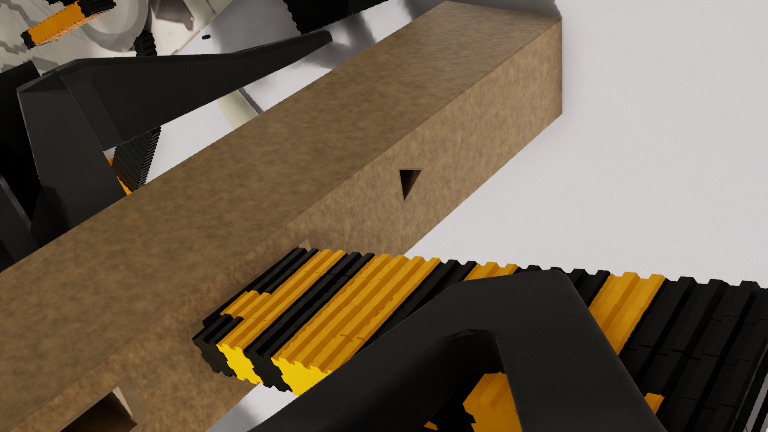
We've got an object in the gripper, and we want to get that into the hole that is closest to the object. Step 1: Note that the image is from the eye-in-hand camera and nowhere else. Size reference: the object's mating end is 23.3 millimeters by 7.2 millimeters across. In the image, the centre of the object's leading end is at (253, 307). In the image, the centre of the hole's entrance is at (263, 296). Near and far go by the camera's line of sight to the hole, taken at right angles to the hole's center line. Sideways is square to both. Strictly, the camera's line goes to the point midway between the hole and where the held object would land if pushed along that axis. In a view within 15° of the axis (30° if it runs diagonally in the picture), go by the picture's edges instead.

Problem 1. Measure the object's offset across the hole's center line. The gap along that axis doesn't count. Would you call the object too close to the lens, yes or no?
Yes
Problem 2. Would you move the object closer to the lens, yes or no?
No
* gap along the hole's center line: 6.6 mm
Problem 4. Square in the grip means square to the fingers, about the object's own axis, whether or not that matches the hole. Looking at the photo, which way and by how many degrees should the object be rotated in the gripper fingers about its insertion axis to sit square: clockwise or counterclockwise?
clockwise, 1.9°
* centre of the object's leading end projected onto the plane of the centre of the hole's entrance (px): (226, 293)
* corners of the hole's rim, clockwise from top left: (201, 321), (308, 238), (317, 275), (216, 359)
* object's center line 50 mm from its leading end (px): (516, 353)
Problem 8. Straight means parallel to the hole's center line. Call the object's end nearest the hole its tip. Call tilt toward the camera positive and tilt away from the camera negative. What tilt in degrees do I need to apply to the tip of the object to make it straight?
+12.2°
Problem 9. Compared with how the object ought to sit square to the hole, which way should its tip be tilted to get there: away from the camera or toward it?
Toward it
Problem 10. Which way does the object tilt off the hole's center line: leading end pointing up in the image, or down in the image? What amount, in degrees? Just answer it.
down, 10.9°
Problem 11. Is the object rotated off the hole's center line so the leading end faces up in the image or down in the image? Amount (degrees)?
down, 10.9°
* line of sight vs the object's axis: 37.5°
